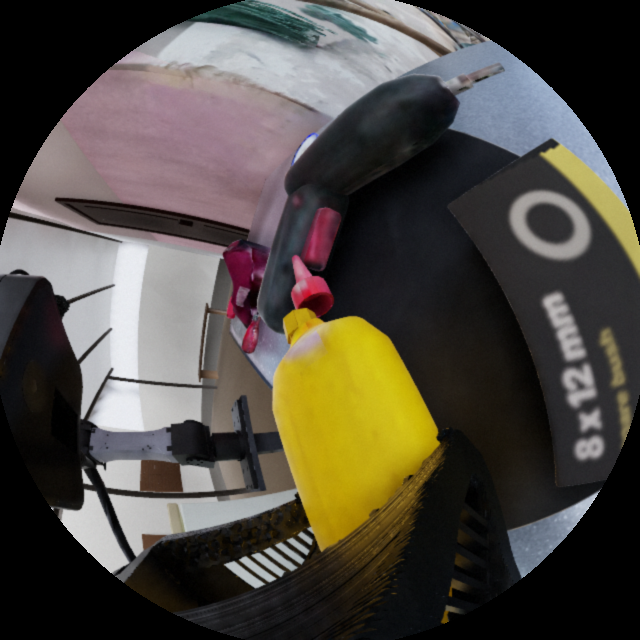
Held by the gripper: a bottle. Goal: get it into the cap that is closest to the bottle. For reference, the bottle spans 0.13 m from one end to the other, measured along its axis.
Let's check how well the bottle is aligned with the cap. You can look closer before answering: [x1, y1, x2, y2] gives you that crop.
[210, 260, 370, 420]
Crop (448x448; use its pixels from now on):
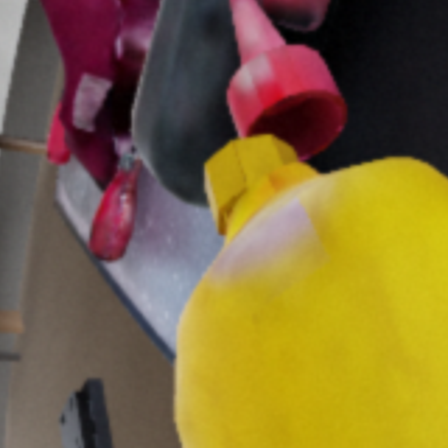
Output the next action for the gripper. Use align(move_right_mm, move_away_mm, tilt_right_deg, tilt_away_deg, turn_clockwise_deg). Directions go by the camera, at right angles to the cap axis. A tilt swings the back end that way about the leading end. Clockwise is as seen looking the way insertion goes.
align(9.5, 5.7, 0, 5, 0)
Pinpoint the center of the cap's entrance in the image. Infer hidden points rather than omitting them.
(295, 129)
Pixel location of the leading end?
(248, 167)
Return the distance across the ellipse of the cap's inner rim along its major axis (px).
97 px
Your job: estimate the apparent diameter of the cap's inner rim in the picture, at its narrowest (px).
55 px
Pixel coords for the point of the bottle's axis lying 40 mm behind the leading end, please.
(334, 404)
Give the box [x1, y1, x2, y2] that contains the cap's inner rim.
[249, 96, 341, 159]
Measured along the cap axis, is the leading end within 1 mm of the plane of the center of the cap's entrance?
No
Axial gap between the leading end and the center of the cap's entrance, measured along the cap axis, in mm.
7.4 mm
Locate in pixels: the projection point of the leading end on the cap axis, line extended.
(310, 164)
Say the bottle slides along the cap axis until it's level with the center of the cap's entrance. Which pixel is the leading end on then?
(236, 131)
